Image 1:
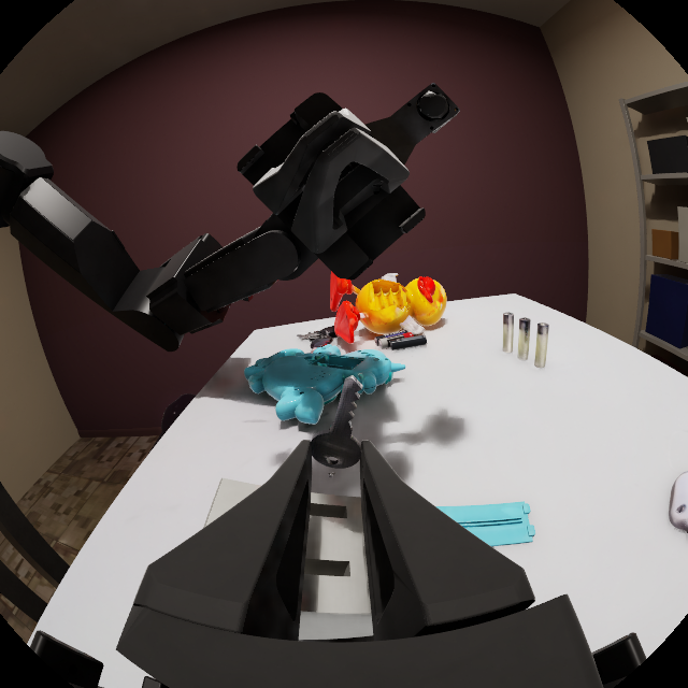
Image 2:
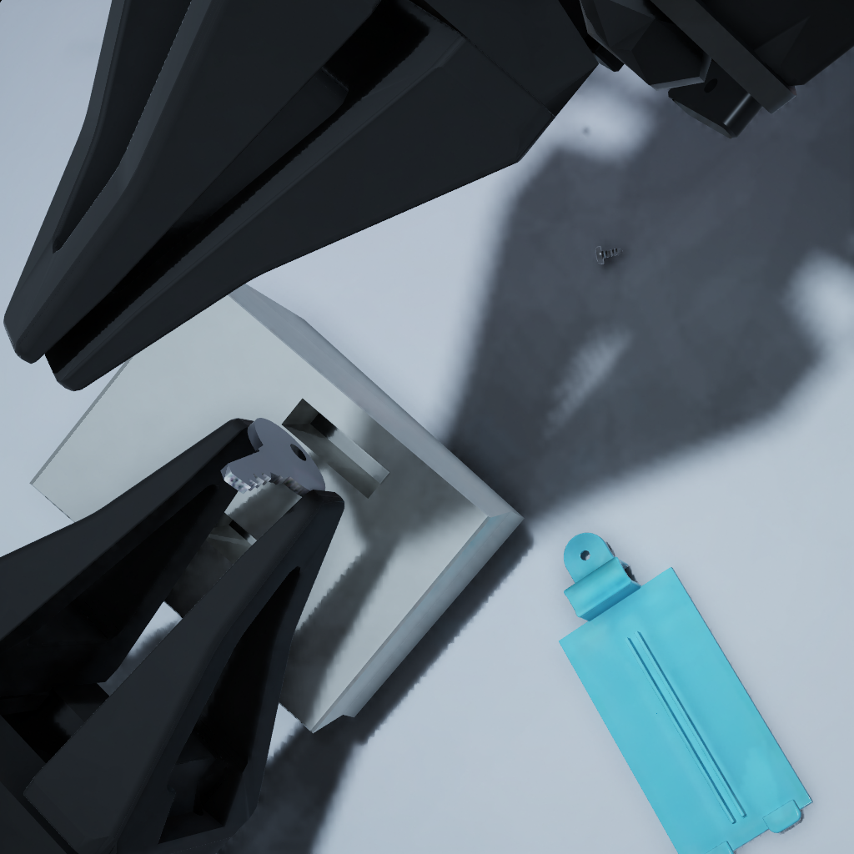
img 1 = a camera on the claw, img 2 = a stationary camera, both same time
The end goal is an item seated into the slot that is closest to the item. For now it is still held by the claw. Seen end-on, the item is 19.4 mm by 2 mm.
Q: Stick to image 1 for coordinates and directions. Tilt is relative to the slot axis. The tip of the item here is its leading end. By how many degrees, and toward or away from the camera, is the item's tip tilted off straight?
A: 6 degrees, away from the camera.

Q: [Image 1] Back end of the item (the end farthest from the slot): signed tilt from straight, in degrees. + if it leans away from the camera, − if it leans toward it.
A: -6°

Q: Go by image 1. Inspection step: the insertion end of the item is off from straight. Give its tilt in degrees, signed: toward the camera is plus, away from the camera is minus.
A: -6°

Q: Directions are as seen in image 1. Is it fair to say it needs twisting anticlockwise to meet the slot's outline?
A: Yes

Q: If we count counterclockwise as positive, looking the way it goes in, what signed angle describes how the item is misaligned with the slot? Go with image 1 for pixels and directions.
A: -9°

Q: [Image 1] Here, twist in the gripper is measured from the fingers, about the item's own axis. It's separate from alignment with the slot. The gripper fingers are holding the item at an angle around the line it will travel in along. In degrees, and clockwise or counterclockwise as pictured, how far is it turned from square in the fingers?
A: 9 degrees, clockwise

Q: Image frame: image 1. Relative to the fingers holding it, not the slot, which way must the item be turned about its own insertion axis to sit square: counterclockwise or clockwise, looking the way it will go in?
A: Counterclockwise
